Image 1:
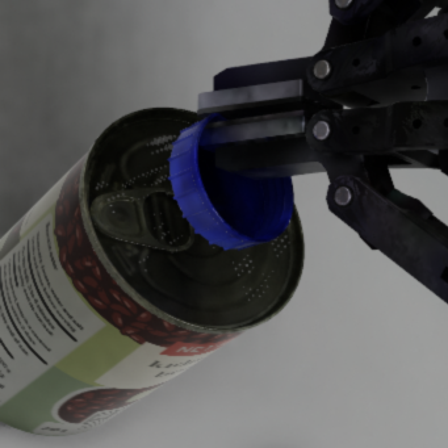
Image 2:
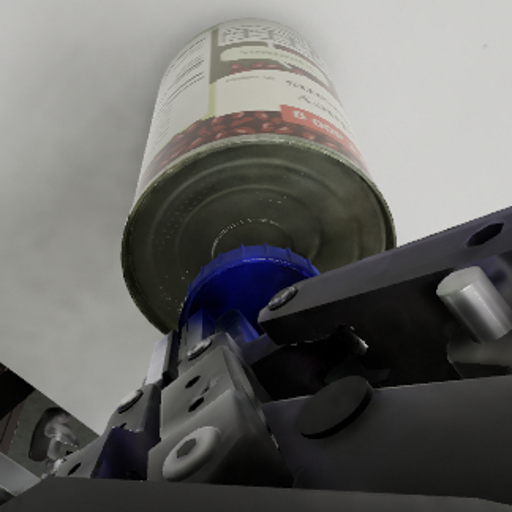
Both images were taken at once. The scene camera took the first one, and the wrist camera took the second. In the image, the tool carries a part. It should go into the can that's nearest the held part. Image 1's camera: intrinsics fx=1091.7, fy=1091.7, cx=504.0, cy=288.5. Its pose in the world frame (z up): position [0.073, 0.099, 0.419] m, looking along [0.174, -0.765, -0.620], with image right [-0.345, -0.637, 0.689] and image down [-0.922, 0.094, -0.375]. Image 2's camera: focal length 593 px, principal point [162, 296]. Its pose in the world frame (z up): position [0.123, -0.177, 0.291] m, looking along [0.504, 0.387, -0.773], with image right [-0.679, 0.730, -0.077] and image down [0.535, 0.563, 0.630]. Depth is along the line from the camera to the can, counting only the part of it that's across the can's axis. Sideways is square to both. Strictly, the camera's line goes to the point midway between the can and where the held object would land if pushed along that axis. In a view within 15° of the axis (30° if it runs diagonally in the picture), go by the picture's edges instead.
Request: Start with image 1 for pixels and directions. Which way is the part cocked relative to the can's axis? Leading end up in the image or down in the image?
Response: up
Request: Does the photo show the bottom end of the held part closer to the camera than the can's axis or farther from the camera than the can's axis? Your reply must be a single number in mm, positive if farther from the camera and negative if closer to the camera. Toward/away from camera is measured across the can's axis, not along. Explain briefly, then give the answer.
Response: Image 1: leading end at [218, 187], can at [202, 216]
Image 2: leading end at [257, 313], can at [255, 266]
Let g be the gap along the axis, d the offset away from image 1's camera, and s the offset downward in image 1
s ≈ -3.7 mm
In image 1 it looks 9.0 mm out along the axis: 0.65 g + 0.76 d + 0.01 s = 9.0
In image 2 it looks 12.2 mm out along the axis: 0.59 g - 0.31 d - 0.75 s = 12.2
Solving: g = 15.3 mm, d = -1.2 mm
So: -1.2
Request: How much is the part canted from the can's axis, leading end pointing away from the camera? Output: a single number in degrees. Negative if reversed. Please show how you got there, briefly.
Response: Leading end at [218, 187]
10 mm back along its center line: [242, 177]
If it were straight, that would be at [236, 172]
The difference has a component of 2.4 px farther from the camera
At about 2.51 px/mm, that's 2.4 / 2.51 = 1.0 mm
Its back end leans asin(1.0 / 10) = 6° that way, so its leading end points closer to the camera
So: -6
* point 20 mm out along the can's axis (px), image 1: [237, 188]
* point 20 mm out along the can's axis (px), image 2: [258, 313]
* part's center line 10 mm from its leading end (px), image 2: [258, 331]
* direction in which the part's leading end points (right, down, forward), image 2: [0.11, -0.42, 0.90]
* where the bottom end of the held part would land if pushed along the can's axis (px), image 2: [255, 277]
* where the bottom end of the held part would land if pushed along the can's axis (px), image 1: [191, 209]
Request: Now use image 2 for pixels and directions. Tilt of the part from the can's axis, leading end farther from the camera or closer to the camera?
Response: farther
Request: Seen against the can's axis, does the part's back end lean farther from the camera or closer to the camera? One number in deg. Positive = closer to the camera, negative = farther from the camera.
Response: +14
